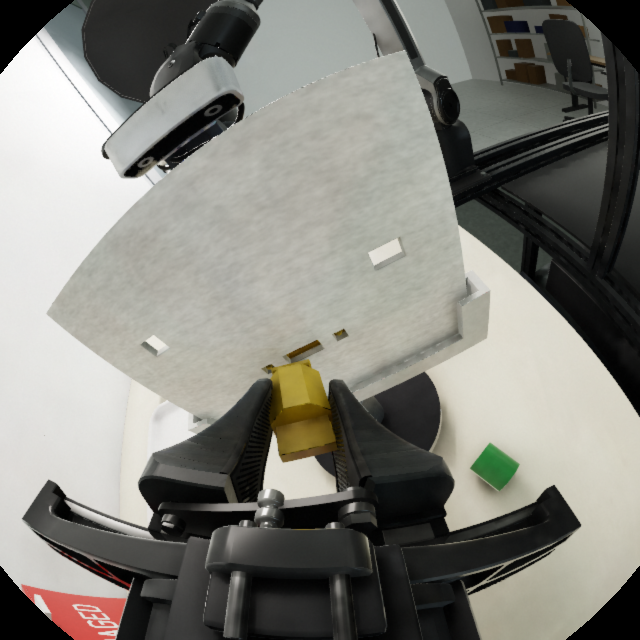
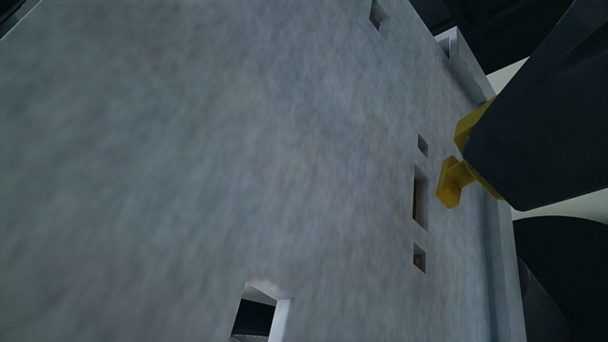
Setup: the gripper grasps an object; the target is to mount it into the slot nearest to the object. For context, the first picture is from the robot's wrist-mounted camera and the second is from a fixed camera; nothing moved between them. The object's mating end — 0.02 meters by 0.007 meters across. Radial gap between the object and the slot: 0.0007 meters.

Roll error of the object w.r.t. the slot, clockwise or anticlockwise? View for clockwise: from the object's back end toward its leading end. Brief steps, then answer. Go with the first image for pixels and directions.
Across its leading end, its midline runs from (272, 371) to (310, 362)
Matched to the slot, that would run from (275, 376) to (307, 357)
So it's rolled about 21° clockwise
=> Clockwise
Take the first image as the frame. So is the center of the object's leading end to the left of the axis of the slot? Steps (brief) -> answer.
Leading end at (291, 367), slot at (303, 353)
Gap along the axis ≈ 12.7 mm
Pushed straight in, it lands at (288, 349)
Its miss has a component of 14.3 px to the left
Scale that way ≈ 1.82 px/mm
Offset = 14.3 / 1.82 = 7.9 mm
=> Yes
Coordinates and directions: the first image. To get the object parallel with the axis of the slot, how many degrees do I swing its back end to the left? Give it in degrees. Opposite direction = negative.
2
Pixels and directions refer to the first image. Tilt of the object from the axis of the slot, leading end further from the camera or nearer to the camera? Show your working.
If it were straight, the object would be seen about 53° from end-on
It's seen about 39° from end-on
Its back end leans 53 - 39 = 14° nearer to the camera, so its leading end points further from the camera
=> Further
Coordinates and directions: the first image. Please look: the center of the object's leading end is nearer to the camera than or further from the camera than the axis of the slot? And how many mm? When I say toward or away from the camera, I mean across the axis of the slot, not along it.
Nearer, 5.6 mm
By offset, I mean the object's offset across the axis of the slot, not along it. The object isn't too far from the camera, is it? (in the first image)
No, it isn't.
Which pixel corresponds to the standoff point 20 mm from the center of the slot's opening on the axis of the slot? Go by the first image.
(309, 382)
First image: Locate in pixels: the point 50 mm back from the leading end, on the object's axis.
(307, 447)
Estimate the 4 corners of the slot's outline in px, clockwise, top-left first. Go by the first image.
(283, 357), (317, 340), (324, 349), (291, 364)
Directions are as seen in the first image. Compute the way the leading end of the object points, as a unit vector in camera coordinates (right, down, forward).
[-0.20, -0.48, 0.85]
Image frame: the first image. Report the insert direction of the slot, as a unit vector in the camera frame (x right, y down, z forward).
[-0.19, -0.67, 0.71]
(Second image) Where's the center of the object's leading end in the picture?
(444, 184)
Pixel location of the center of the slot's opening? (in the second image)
(421, 196)
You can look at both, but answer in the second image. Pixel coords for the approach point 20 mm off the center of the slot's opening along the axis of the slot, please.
(479, 180)
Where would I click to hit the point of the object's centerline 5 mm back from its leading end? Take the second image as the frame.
(458, 176)
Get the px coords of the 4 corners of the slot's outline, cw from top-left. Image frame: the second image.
(415, 164), (428, 178), (427, 230), (413, 217)
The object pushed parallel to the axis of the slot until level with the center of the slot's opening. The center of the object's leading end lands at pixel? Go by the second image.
(407, 195)
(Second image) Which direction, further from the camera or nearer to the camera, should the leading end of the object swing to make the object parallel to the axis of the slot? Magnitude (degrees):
Nearer, 5 degrees
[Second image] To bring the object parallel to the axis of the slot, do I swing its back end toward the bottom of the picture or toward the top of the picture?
Down
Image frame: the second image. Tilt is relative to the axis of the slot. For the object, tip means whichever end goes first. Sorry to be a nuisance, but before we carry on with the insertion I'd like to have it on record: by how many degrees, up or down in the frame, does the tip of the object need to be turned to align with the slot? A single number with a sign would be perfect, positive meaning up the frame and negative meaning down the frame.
+13°
